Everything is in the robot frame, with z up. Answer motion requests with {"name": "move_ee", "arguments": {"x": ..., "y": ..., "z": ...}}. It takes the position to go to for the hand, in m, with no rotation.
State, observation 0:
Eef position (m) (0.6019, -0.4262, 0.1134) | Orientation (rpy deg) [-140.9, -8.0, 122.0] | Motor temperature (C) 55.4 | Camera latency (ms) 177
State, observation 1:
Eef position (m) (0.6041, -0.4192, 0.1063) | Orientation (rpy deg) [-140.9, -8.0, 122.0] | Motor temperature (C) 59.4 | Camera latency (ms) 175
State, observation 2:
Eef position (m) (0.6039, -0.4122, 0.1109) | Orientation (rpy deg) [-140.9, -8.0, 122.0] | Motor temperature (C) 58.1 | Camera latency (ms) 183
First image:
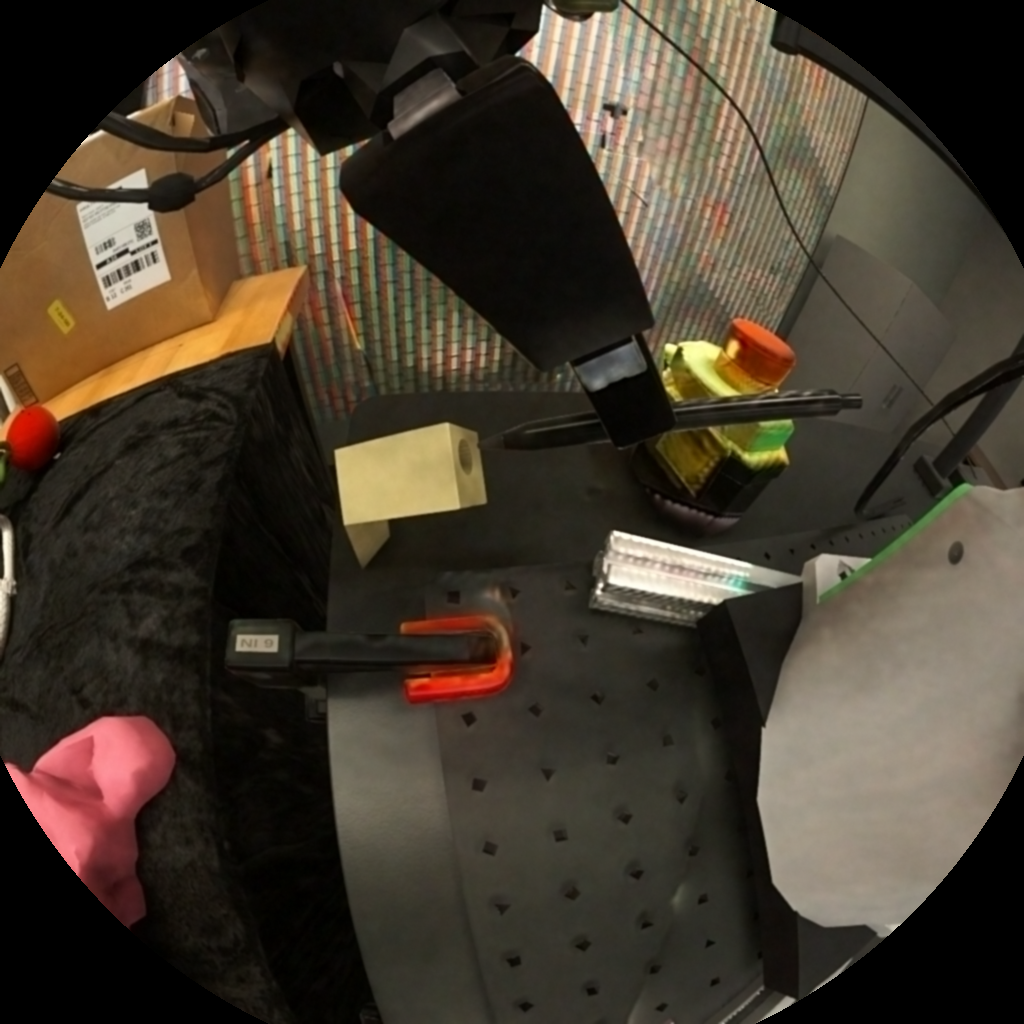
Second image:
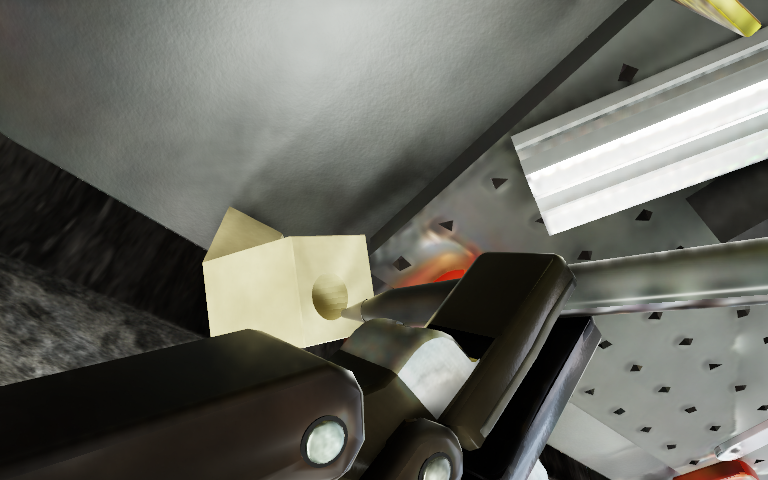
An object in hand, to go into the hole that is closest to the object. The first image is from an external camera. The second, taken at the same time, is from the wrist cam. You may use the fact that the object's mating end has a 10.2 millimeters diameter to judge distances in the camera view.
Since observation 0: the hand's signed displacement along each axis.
(0.0020, 0.0140, -0.0025)
